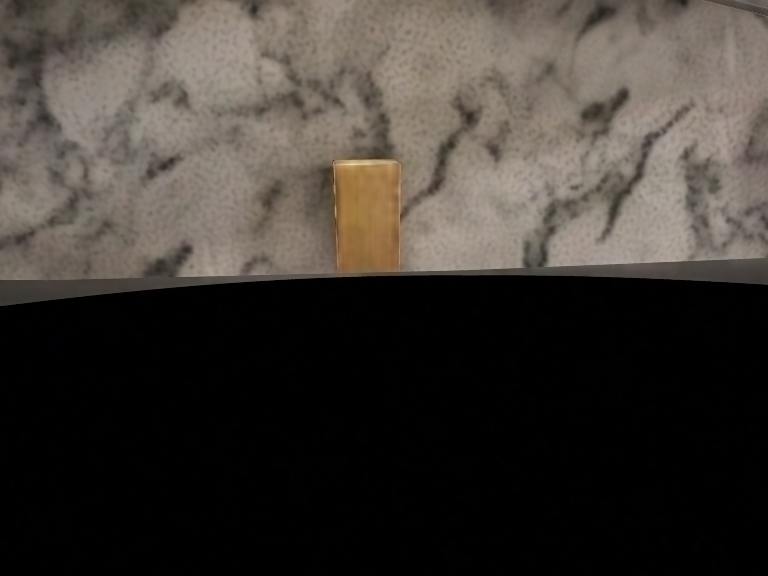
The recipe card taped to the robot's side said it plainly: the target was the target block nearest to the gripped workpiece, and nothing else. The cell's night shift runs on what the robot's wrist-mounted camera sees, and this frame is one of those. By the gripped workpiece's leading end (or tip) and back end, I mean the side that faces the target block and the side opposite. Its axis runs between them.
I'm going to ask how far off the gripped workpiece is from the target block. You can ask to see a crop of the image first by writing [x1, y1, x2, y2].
[220, 0, 560, 340]
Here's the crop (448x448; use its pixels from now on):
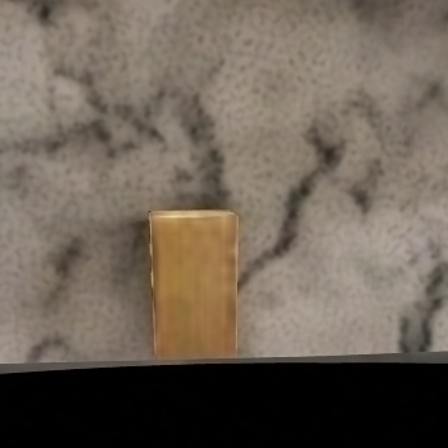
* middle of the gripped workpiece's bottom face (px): [191, 328]
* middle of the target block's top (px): [189, 321]
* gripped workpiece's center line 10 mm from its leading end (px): [195, 337]
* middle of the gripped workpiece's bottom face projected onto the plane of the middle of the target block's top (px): [190, 326]

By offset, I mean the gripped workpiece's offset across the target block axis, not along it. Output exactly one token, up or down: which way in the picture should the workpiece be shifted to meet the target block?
up

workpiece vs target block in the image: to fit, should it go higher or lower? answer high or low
high

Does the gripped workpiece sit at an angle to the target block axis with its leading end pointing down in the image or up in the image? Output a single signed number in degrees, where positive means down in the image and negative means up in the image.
-13.5

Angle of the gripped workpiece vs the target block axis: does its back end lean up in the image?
no

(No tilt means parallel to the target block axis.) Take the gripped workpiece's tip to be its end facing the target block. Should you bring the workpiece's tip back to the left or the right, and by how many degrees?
The right, 4.6°

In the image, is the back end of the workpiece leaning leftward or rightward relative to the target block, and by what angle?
Rightward, 4.6°
